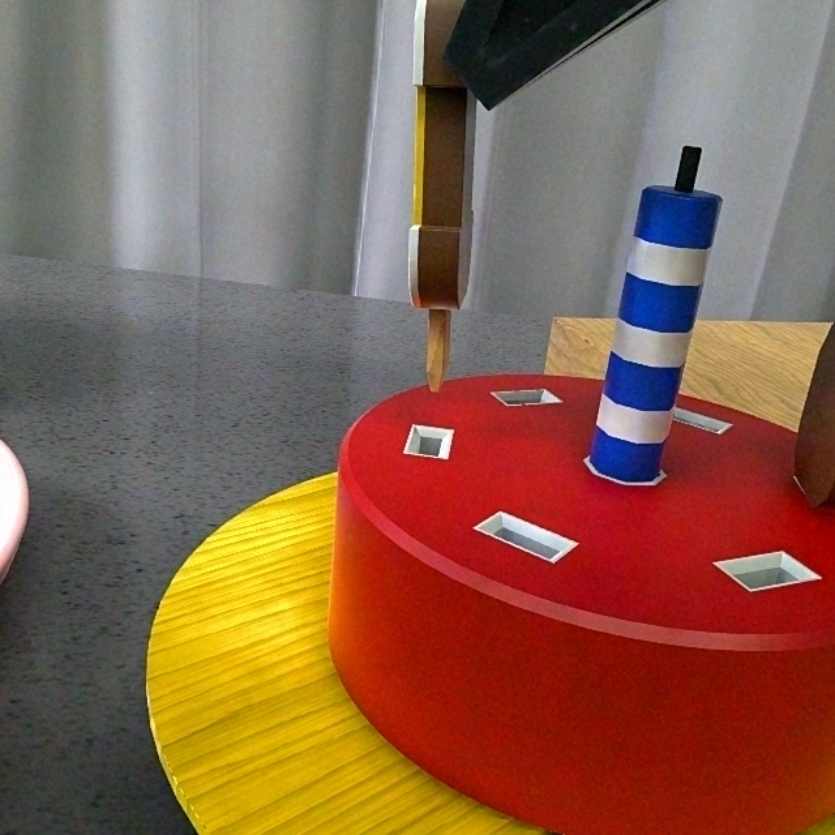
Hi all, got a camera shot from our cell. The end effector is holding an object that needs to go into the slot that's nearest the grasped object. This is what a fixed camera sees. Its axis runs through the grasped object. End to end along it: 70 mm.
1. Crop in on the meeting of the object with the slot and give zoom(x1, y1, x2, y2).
zoom(270, 190, 620, 540)
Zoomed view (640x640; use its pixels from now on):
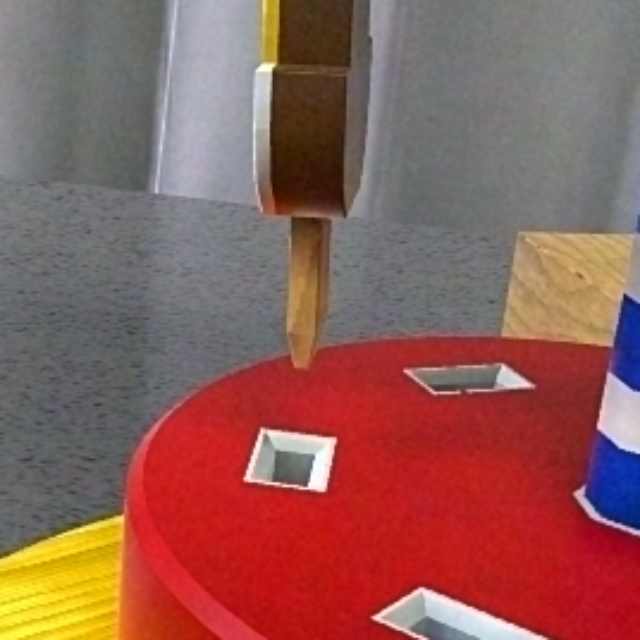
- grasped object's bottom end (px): (306, 359)
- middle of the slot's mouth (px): (291, 458)
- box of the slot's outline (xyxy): [256, 433, 325, 486]
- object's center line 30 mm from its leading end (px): (318, 51)
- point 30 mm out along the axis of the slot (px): (324, 168)
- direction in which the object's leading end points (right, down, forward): [-0.03, 0.94, 0.35]
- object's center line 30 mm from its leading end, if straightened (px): (340, 54)
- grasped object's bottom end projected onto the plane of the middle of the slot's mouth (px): (295, 458)

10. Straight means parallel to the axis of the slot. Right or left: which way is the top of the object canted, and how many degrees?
Left, 4 degrees

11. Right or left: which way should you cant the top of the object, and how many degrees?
Right, 4 degrees
